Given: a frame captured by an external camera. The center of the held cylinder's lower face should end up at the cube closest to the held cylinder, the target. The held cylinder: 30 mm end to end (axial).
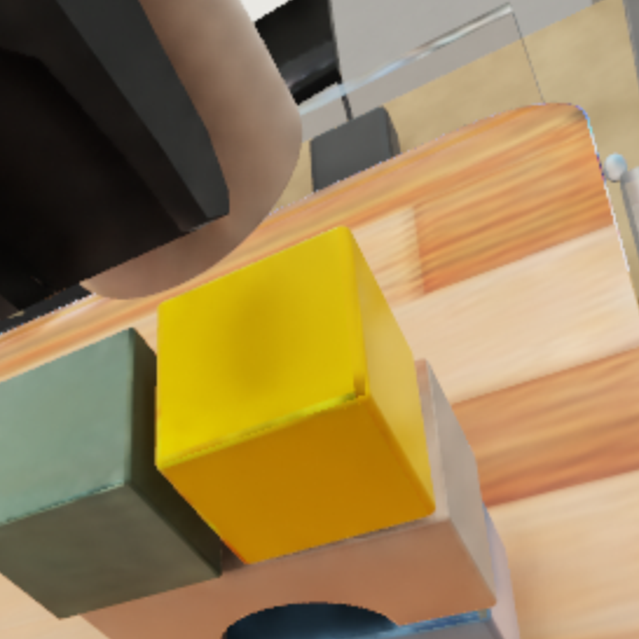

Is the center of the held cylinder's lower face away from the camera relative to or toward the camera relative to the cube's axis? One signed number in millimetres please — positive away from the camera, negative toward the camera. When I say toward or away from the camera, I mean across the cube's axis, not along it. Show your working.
Leading end at (180, 194), cube at (248, 342)
Gap along the axis ≈ 25.0 mm
Pushed straight on, it lands at (271, 333)
Its miss has a component of 5.8 px toward the camera
Scale that way ≈ 5.23 px/mm
Offset = 5.8 / 5.23 = 1.1 mm
Answer: -1.1
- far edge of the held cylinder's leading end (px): (140, 137)
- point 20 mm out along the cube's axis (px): (176, 237)
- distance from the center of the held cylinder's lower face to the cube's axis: 3.2 mm
